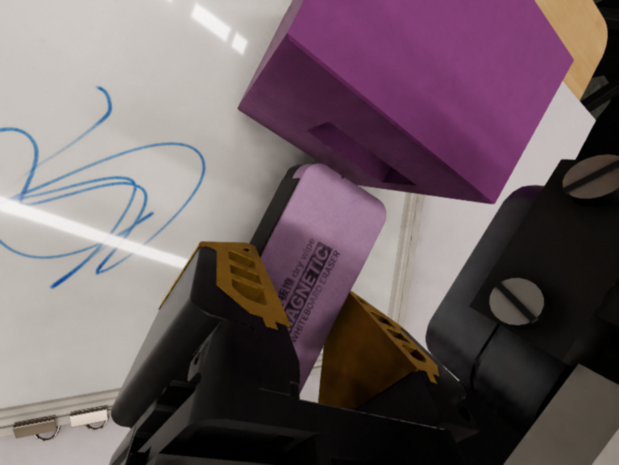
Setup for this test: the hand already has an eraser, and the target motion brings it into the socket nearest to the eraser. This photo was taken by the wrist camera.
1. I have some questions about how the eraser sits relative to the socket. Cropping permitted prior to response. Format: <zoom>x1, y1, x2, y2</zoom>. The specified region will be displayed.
<zoom>170, 110, 440, 380</zoom>
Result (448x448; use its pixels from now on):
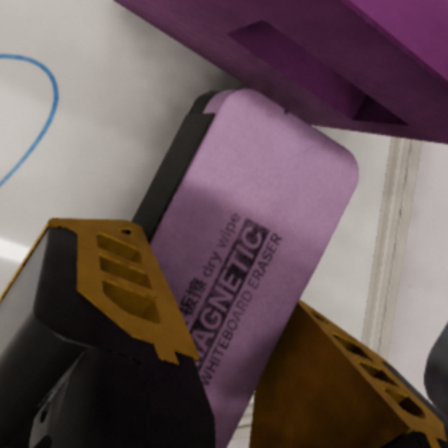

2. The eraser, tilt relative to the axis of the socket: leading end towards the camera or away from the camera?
away

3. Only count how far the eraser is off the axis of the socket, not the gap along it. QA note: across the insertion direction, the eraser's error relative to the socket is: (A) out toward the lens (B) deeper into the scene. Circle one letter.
B

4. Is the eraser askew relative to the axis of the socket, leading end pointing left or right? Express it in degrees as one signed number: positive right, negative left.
-1.0

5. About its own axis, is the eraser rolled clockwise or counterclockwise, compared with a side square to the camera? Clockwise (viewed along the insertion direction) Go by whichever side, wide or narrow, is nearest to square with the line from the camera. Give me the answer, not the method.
clockwise
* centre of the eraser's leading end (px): (285, 118)
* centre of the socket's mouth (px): (315, 78)
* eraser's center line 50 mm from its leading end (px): (210, 267)
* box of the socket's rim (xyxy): [223, 19, 411, 126]
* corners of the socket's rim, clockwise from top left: (223, 32), (264, 19), (411, 126), (351, 120)
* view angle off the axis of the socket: 74.7°
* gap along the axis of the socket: 11.9 mm
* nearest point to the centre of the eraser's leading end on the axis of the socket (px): (295, 116)
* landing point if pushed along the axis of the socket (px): (304, 83)
